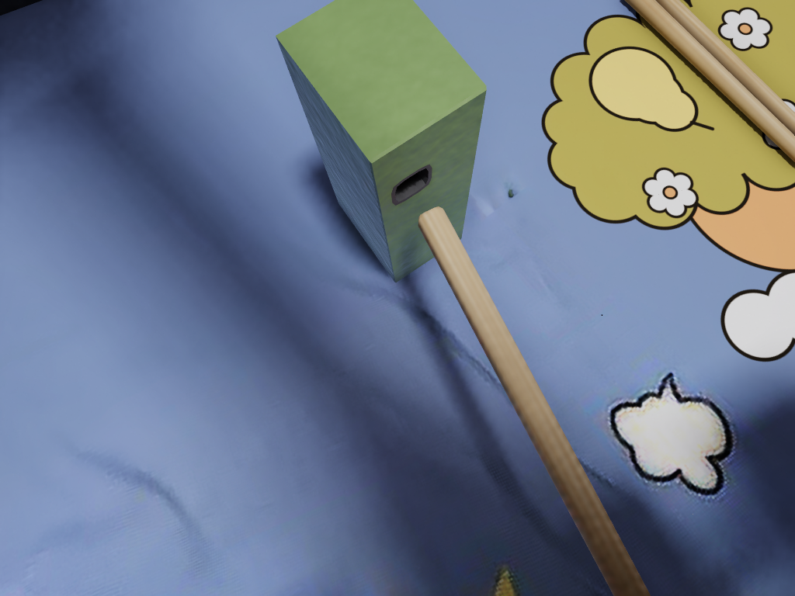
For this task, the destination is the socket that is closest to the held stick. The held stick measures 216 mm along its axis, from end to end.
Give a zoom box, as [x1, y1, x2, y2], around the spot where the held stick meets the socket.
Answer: [320, 90, 520, 290]
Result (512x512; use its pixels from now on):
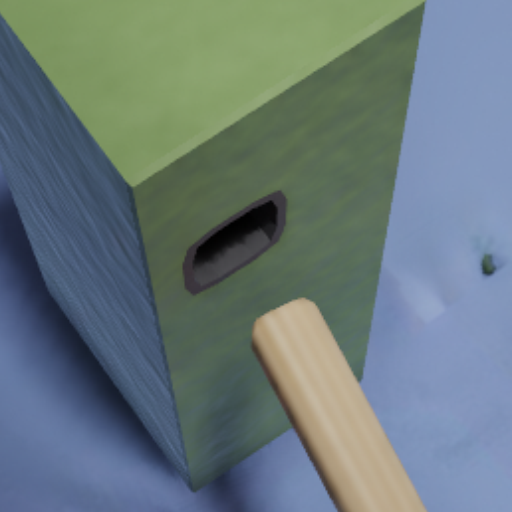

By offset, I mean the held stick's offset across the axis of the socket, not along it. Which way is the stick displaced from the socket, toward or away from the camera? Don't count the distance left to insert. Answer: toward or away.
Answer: away

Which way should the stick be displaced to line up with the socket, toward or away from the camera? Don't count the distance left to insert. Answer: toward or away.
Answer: toward

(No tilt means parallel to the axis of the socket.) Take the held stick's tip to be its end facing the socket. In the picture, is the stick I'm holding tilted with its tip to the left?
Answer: No

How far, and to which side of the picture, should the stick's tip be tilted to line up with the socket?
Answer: 9° to the left

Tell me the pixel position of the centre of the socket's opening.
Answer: (235, 244)

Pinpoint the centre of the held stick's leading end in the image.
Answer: (278, 317)

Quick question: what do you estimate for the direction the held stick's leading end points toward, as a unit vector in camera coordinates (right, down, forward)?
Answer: [-0.44, -0.88, 0.19]

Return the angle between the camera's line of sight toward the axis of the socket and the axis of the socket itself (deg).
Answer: 68°

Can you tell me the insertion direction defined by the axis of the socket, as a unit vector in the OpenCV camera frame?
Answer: [-0.56, -0.79, 0.24]

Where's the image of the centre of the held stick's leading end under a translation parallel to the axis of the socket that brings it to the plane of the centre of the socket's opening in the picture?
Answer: (236, 261)

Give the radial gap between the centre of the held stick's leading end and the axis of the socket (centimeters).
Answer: 0.34 cm
